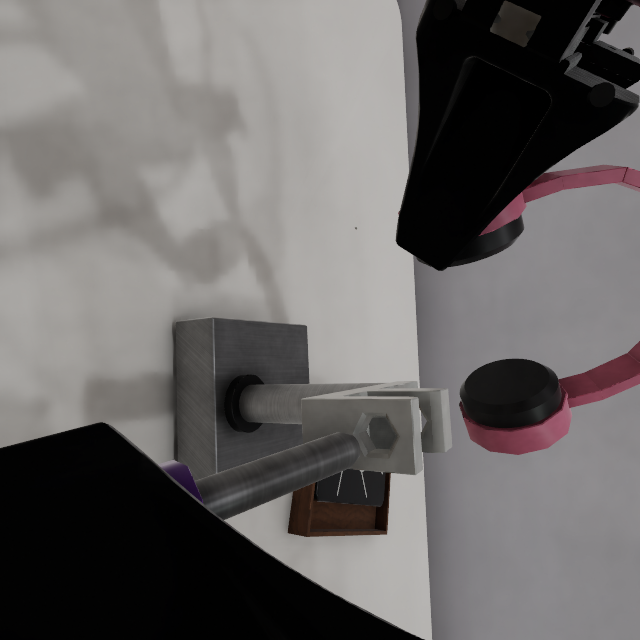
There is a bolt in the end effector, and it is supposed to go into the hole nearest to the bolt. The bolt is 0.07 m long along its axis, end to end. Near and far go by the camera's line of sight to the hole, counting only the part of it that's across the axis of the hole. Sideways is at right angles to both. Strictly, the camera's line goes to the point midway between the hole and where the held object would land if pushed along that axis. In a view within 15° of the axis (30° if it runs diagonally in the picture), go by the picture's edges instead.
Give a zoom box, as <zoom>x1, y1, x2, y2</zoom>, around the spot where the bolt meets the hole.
<zoom>200, 310, 440, 550</zoom>
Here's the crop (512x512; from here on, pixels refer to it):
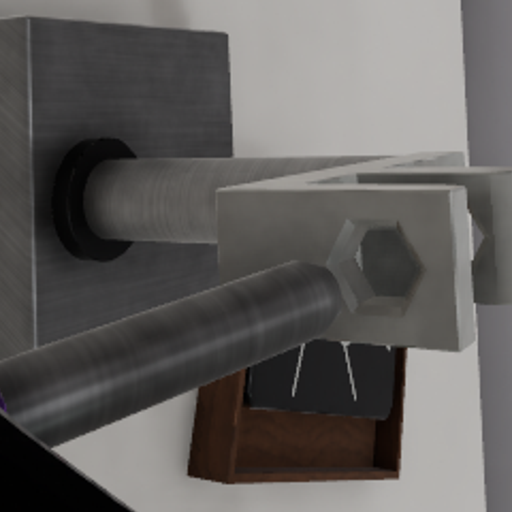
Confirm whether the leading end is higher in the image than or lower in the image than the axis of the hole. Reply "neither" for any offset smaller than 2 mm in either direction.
neither
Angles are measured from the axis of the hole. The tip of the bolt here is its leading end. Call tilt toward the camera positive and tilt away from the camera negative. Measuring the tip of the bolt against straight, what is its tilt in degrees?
+23°
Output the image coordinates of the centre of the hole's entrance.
[374, 266]
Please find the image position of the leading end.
[325, 291]
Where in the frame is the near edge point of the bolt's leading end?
[343, 282]
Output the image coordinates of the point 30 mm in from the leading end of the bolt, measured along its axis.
[65, 389]
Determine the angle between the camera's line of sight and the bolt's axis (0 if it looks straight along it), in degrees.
52°
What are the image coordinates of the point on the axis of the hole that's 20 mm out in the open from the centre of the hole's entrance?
[293, 301]
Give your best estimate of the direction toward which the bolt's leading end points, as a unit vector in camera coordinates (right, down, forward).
[0.79, -0.10, 0.61]
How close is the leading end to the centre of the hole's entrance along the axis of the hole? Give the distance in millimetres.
14 mm
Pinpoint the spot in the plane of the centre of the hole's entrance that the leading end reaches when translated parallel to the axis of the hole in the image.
[376, 269]
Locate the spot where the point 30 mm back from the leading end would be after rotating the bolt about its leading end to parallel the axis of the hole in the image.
[153, 366]
